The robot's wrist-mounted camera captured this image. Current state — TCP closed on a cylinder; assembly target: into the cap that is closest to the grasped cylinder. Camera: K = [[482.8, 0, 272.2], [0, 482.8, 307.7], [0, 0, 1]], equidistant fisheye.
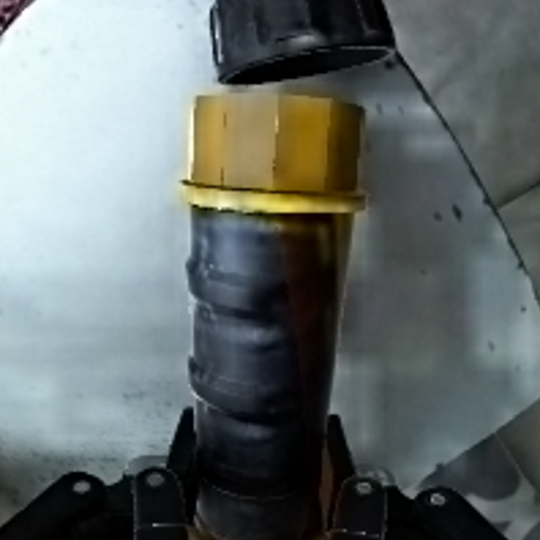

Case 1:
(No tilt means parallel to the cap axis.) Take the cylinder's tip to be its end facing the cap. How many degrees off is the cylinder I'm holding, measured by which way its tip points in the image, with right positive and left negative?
14°
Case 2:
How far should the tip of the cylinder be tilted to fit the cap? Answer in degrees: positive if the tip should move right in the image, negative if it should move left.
-14°
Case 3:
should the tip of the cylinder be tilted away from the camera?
no
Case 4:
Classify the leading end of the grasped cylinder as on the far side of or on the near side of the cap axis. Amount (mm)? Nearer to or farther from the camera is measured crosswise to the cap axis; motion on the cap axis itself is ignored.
Can't tell exactly from this view: probably between 32.0 mm to the near side and 8.0 mm to the near side. I'd look again from closer, or from another side.
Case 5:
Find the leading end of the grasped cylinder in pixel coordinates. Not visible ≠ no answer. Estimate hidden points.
(278, 103)
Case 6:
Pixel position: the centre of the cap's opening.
(307, 66)
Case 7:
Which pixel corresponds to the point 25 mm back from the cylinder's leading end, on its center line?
(273, 196)
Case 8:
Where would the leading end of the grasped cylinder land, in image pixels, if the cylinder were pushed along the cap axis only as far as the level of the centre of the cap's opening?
(271, 66)
